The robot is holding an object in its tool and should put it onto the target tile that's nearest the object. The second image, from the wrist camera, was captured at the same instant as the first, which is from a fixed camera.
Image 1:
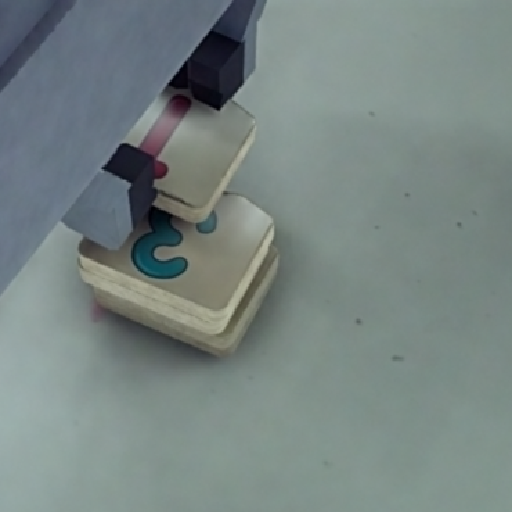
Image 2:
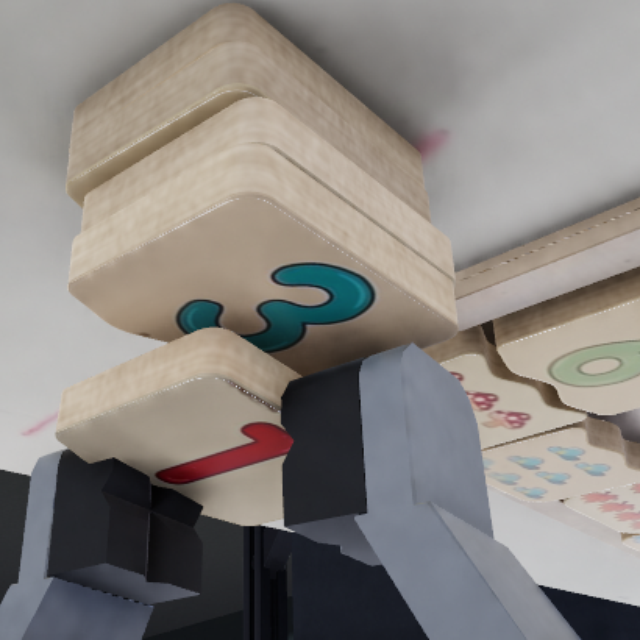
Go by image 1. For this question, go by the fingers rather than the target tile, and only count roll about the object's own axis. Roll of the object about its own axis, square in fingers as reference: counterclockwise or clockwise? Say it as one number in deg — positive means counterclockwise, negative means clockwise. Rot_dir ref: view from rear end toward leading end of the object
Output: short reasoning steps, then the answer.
Across its leading end, its midline runs from x=89, y=114 to x=232, y=176
Square in the fingers, that would run from x=92, y=109 to x=228, y=182
So it's rolled about 5° counterclockwise
Answer: 5

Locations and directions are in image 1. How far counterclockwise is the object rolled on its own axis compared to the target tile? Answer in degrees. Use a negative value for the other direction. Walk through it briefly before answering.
Across its leading end, its midline runs from x=89, y=114 to x=232, y=176
Matched to the target tile, that would run from x=88, y=115 to x=232, y=175
So it's rolled about 1° clockwise
Answer: -1

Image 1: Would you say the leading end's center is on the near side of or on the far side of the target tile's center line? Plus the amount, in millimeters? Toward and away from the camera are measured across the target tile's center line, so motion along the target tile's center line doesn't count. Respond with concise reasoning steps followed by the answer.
Image 1: leading end at x=159, y=145, target tile at x=176, y=230
Image 2: leading end at x=228, y=420, target tile at x=262, y=315
Let g be the gap along the axis, d the offset away from image 1's camera, and s the offset to the right in image 1
s ≈ -2.2 mm
In image 1 it looks 18.8 mm out along the axis: 0.55 g + 0.83 d + 0.01 s = 18.8
In image 2 it looks 12.7 mm out along the axis: 0.88 g + 0.46 d - 0.15 s = 12.7
Solving: g = 3.4 mm, d = 20.4 mm
Answer: far side, 20.4 mm

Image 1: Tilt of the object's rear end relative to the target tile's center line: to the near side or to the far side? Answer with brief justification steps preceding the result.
Leading end at x=159, y=145
10 mm back along its center line: x=159, y=117
If it were straight, that would be at x=156, y=115
The difference has a component of 2.1 px to the near side
At about 3.8 px/mm, that's 2.1 / 3.8 = 0.6 mm
Its rear end leans asin(0.6 / 10) = 3° that way, so its leading end points to the far side
Answer: near side
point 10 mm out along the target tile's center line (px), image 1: x=174, y=203
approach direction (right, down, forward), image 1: [0.15, 0.42, 0.90]
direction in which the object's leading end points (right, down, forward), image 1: [0.09, 0.37, 0.93]
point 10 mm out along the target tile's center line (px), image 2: x=263, y=403
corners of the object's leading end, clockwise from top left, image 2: x=43, y=396, x=217, y=320, x=408, y=442, x=237, y=491
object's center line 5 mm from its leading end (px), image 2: x=226, y=457
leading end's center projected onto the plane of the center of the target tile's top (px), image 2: x=229, y=393
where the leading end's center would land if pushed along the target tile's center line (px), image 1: x=160, y=155

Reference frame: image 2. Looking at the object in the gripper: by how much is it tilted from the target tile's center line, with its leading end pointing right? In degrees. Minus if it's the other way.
2

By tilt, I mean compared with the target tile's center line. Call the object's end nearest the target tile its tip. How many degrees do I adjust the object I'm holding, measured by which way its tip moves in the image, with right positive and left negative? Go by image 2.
-2°
